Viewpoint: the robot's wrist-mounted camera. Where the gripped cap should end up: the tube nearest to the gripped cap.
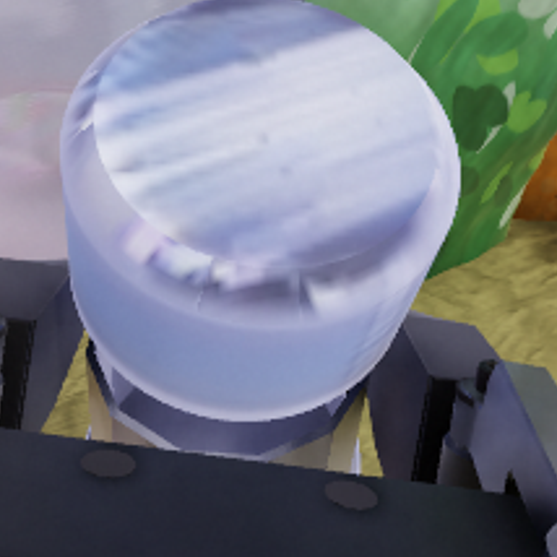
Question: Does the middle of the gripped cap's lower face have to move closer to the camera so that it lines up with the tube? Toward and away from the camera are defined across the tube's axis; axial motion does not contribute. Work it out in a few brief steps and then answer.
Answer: Lower end at (242, 257), tube at (231, 333)
Gap along the axis ≈ 15.3 mm
Pushed straight on, it lands at (237, 323)
Its miss has a component of 10.6 px farther from the camera
Scale that way ≈ 4.99 px/mm
Offset = 10.6 / 4.99 = 2.1 mm
Final answer: yes

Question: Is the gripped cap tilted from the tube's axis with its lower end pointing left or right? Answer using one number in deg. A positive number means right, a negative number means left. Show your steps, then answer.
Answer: Lower end at (242, 257)
30 mm back along its center line: (265, 139)
If it were straight, that would be at (253, 101)
The difference has a component of 14.1 px right
At about 7.6 px/mm, that's 14.1 / 7.6 = 1.9 mm
Its back end leans asin(1.9 / 30) = 4° that way, so its lower end points left
Final answer: -4

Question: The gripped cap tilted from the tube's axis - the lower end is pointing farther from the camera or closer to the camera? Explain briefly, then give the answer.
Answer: If it were straight, the gripped cap would be seen about 43° from end-on
It's seen about 30° from end-on
Its back end leans 43 - 30 = 13° closer to the camera, so its lower end points farther from the camera
Final answer: farther
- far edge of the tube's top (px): (239, 231)
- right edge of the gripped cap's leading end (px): (404, 272)
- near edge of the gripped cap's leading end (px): (227, 424)
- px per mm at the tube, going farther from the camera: 5.1
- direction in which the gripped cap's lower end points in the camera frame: [-0.15, 0.66, 0.73]
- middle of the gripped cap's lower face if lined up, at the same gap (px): (236, 267)
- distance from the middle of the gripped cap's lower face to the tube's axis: 2.2 mm
